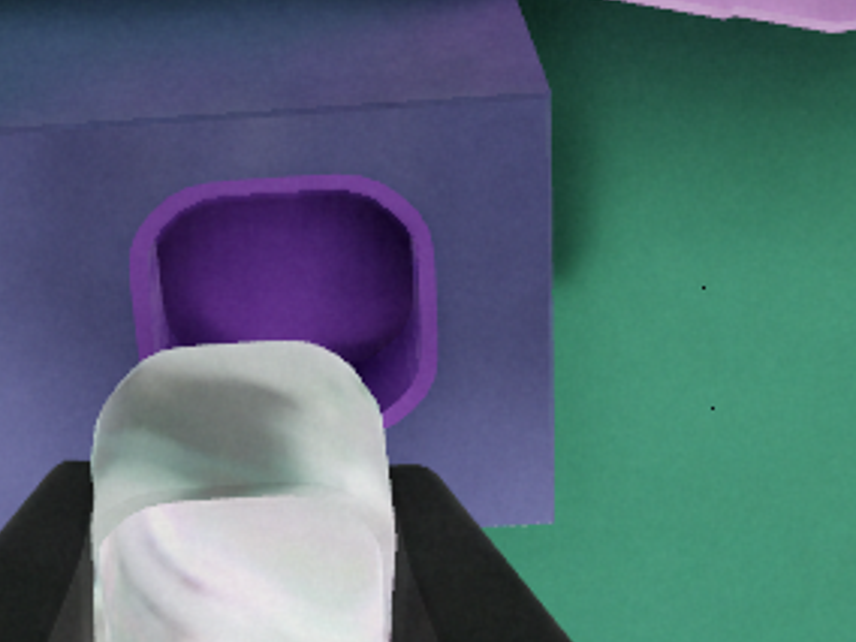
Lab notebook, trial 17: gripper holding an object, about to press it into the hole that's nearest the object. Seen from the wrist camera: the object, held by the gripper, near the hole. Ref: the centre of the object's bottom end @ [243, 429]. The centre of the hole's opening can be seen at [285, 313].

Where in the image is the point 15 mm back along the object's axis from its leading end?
[242, 587]
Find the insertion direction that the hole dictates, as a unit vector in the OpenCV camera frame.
[0.01, -0.40, 0.92]
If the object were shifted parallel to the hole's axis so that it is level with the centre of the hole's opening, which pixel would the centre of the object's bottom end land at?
[249, 256]
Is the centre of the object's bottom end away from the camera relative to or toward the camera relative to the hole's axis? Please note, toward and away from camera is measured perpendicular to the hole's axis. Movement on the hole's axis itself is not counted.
Toward
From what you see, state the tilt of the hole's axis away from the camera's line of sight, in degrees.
30°
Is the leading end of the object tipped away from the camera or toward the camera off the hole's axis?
Toward
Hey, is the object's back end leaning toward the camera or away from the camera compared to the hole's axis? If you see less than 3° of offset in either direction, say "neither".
Away
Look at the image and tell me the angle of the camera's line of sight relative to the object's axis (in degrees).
41°
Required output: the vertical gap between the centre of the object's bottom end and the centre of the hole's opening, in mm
26 mm
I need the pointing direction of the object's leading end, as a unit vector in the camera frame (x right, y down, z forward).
[0.00, -0.51, 0.86]
